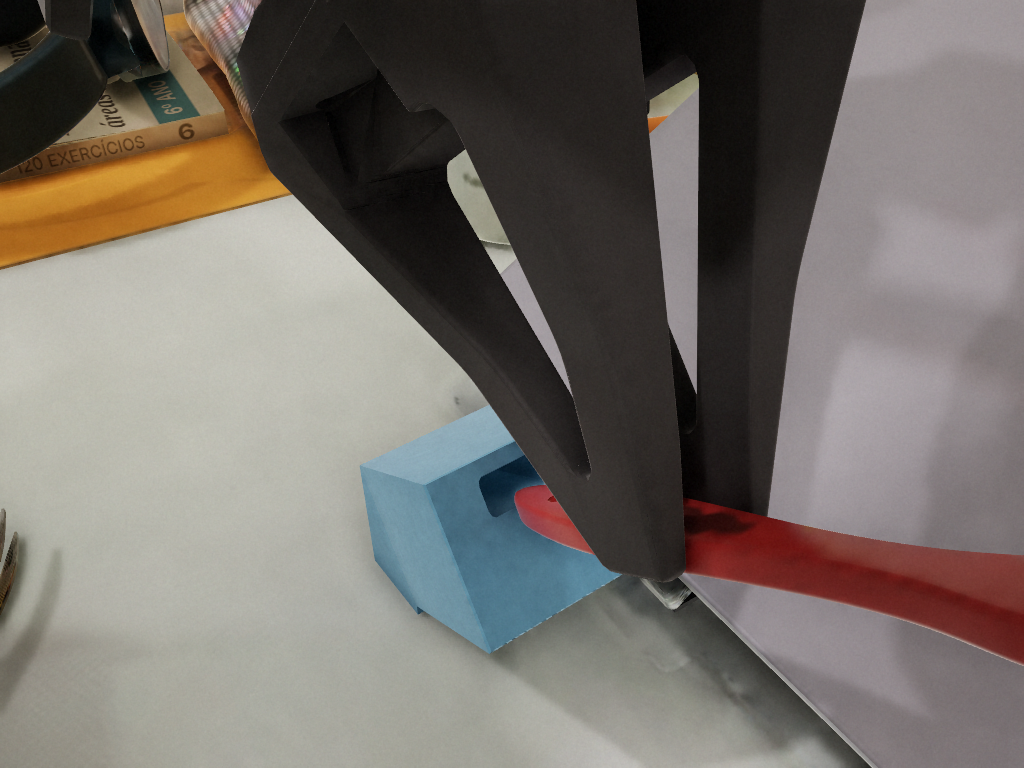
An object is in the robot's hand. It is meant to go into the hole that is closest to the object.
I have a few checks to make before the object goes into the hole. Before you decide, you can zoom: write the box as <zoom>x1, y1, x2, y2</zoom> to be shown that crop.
<zoom>390, 390, 570, 570</zoom>
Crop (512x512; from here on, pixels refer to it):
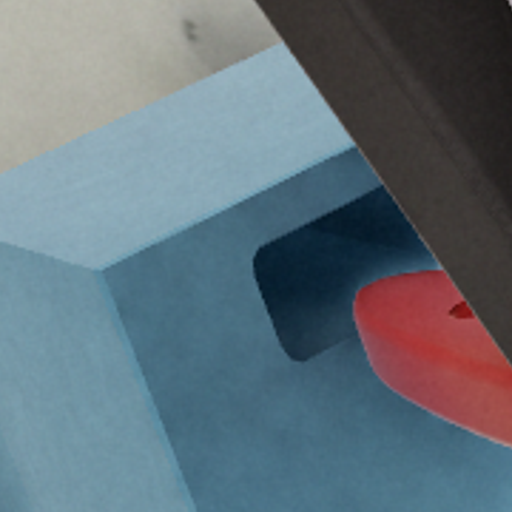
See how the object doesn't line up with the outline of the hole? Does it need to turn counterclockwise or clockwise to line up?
counterclockwise
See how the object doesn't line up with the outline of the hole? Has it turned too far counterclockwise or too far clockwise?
clockwise
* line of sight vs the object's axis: 28 degrees
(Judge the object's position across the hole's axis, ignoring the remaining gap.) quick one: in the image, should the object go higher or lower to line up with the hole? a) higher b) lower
a
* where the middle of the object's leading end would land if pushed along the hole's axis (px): x=362, y=314
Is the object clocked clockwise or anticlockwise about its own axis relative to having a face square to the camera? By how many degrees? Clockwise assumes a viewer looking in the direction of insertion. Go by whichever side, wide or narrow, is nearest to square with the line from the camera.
anticlockwise, 34 degrees
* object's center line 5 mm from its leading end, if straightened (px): x=417, y=329
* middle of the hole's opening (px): x=372, y=257
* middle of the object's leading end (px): x=379, y=318
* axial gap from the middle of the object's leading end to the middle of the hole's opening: 2.3 mm
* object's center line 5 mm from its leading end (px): x=418, y=326
